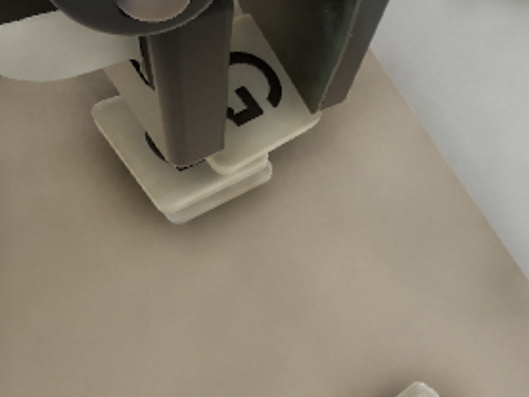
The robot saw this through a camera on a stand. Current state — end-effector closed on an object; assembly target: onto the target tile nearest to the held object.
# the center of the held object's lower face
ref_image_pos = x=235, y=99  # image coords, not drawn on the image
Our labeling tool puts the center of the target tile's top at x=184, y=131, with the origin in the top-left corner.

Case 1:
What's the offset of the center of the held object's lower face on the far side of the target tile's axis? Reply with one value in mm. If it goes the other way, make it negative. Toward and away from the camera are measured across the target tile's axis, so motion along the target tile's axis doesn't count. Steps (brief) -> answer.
Leading end at x=235, y=99, target tile at x=184, y=131
Gap along the axis ≈ 5.6 mm
Pushed straight on, it lands at x=234, y=115
Its miss has a component of 20.4 px farther from the camera
Scale that way ≈ 5.55 px/mm
Offset = 20.4 / 5.55 = 3.7 mm
=> 3.7
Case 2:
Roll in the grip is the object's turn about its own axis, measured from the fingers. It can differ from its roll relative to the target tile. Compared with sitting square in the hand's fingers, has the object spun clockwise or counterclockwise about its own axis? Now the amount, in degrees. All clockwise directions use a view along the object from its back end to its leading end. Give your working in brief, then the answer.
Across its leading end, its midline runs from x=195, y=46 to x=273, y=149
Square in the fingers, that would run from x=200, y=44 to x=268, y=152
So it's rolled about 5° counterclockwise
=> 5° counterclockwise
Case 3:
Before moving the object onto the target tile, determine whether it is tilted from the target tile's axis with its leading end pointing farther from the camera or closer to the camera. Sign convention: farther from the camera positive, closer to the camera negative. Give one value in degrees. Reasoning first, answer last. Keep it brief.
Leading end at x=235, y=99
10 mm back along its center line: x=241, y=72
If it were straight, that would be at x=237, y=66
The difference has a component of 6.0 px closer to the camera
At about 6.23 px/mm, that's 6.0 / 6.23 = 1.0 mm
Its back end leans asin(1.0 / 10) = 6° that way, so its leading end points farther from the camera
=> 6
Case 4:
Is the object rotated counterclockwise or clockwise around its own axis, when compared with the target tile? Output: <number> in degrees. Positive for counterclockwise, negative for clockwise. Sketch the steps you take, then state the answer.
Across its leading end, its midline runs from x=195, y=46 to x=273, y=149
Matched to the target tile, that would run from x=199, y=45 to x=269, y=151
So it's rolled about 4° counterclockwise
=> 4
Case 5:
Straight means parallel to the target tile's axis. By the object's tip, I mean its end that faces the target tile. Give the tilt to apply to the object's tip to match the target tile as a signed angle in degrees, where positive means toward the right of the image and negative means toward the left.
+3°
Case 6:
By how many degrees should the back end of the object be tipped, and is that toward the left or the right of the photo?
3°, toward the left.
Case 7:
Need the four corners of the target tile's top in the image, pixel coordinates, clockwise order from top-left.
x=84, y=104, x=205, y=60, x=273, y=155, x=161, y=209
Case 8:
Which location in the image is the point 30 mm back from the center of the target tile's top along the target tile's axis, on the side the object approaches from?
x=170, y=18
